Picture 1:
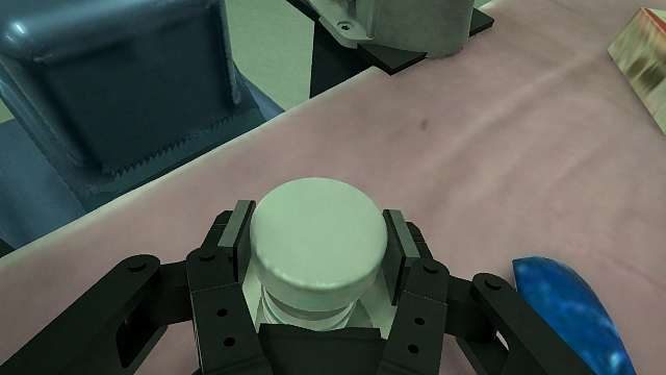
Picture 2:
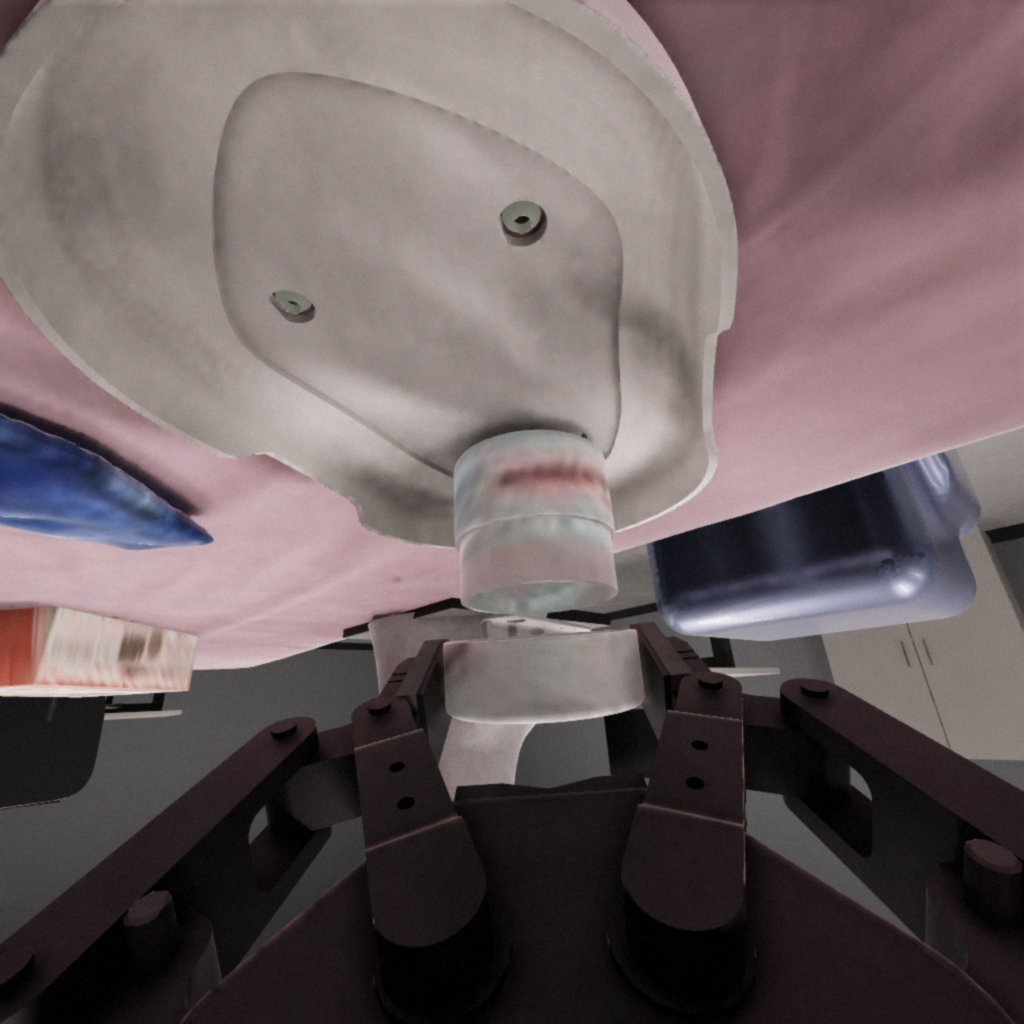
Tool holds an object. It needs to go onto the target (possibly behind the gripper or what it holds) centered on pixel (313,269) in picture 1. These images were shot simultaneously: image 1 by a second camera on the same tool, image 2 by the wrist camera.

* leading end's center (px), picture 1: (316, 251)
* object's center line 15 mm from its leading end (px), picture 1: (319, 230)
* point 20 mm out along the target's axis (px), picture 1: (316, 249)
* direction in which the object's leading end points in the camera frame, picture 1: [-0.11, 0.69, 0.71]
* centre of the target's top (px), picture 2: (539, 600)
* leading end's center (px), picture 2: (539, 635)
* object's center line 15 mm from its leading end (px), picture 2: (543, 690)
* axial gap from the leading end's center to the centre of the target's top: 9.6 mm
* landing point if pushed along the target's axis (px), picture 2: (536, 603)
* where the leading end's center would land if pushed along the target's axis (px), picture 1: (315, 260)

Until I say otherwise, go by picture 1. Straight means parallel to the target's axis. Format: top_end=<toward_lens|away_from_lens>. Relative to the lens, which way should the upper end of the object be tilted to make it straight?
top_end=toward_lens

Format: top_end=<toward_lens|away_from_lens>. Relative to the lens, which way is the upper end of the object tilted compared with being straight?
top_end=away_from_lens

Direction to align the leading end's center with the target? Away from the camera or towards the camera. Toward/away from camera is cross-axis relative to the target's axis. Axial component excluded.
towards

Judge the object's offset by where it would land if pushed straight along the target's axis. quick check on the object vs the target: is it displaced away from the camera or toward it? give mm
away from the camera, 4.3 mm
